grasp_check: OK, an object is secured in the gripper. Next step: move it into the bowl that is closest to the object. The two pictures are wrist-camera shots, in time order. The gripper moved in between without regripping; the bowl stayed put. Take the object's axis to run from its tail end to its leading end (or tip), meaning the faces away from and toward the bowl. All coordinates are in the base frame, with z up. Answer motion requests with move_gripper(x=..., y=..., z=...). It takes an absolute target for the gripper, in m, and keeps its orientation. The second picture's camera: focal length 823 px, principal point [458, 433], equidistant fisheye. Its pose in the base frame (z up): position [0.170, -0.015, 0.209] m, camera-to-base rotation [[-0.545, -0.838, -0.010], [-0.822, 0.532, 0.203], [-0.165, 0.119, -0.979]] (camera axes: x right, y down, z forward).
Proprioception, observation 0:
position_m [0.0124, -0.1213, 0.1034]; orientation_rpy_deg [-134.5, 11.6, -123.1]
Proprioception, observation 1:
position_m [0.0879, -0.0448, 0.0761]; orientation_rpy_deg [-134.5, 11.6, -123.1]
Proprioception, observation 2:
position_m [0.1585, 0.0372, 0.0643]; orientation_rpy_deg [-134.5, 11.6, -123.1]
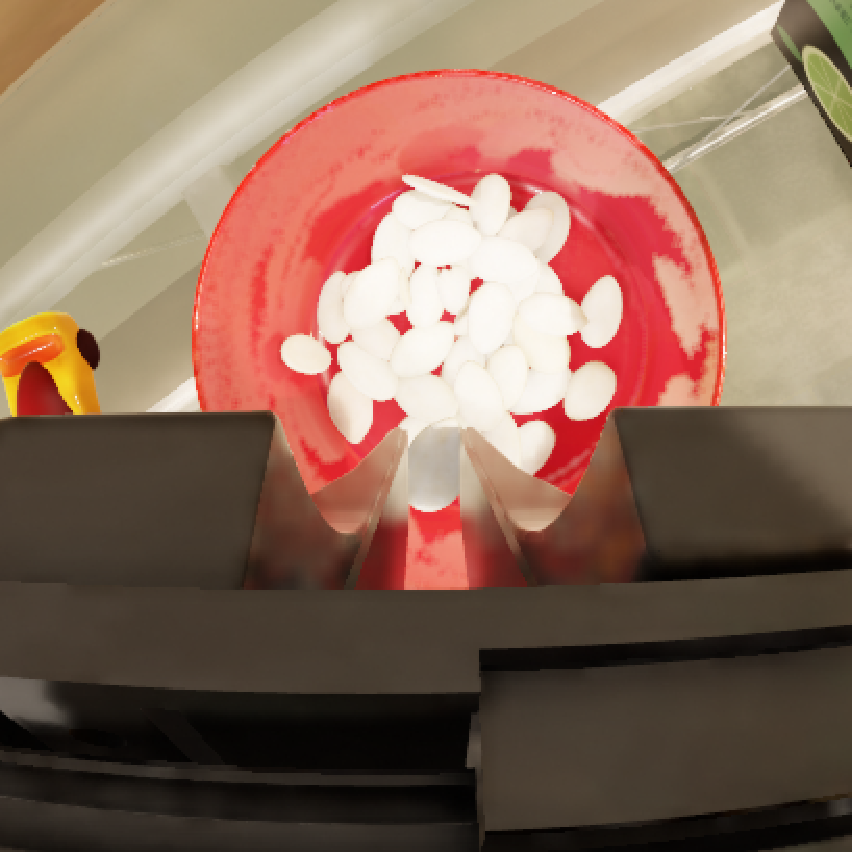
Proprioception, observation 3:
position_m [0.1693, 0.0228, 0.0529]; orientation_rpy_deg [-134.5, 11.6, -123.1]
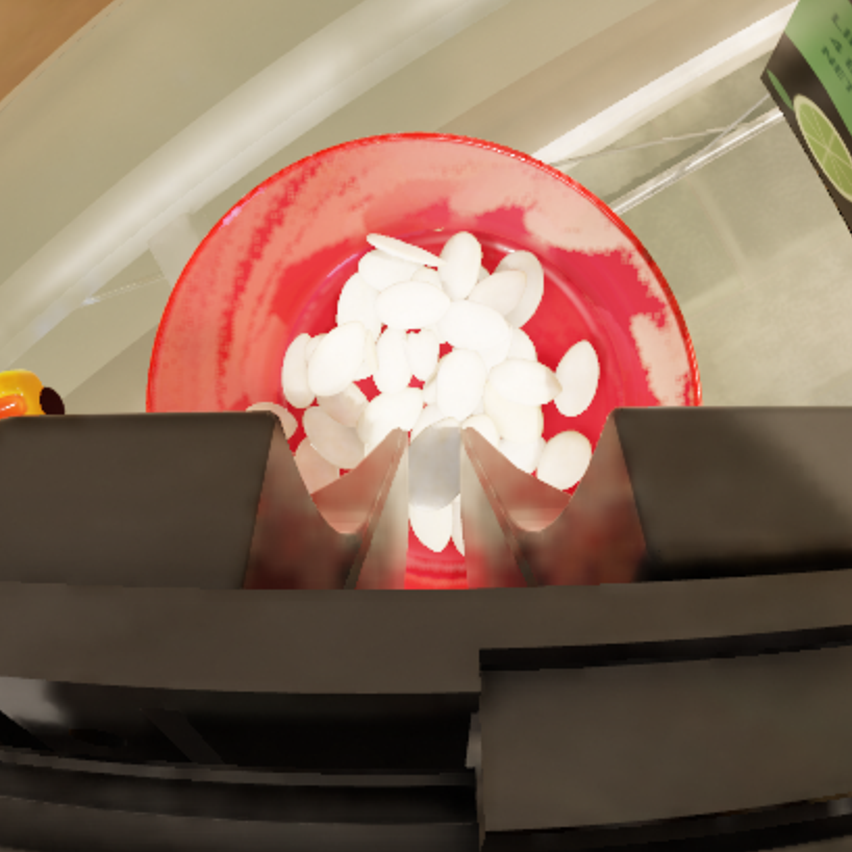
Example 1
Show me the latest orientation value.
[-134.5, 11.6, -123.1]
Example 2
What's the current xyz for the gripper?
[0.1693, 0.0228, 0.0529]
